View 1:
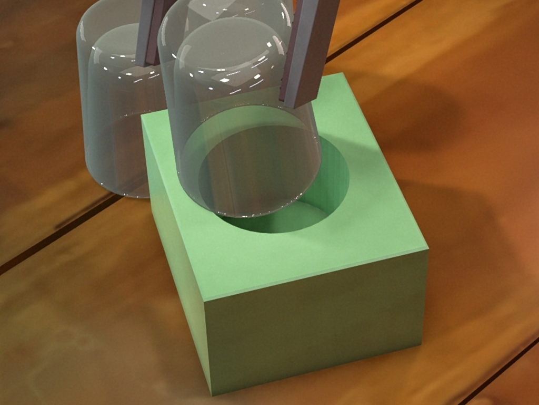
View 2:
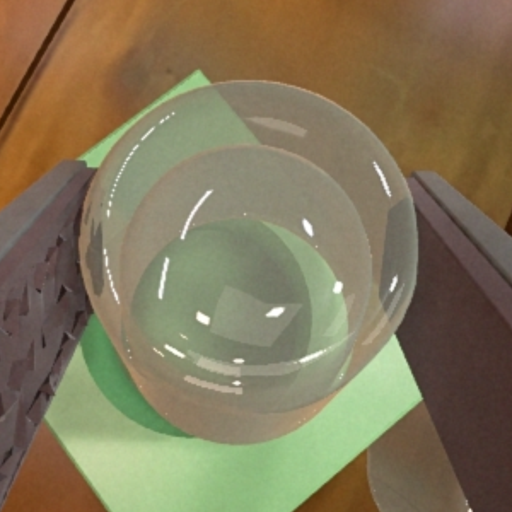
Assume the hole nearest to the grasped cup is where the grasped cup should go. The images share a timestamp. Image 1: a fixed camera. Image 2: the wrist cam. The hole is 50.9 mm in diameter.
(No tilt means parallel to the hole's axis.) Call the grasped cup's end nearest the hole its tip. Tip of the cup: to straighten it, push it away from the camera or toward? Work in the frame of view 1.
Toward
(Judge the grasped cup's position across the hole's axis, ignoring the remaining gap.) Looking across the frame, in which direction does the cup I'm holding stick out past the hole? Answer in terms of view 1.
To the left.
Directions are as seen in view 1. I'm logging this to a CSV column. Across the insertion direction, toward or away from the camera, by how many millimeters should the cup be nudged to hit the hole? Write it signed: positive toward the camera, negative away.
5.3
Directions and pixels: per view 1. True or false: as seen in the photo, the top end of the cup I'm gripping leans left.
True
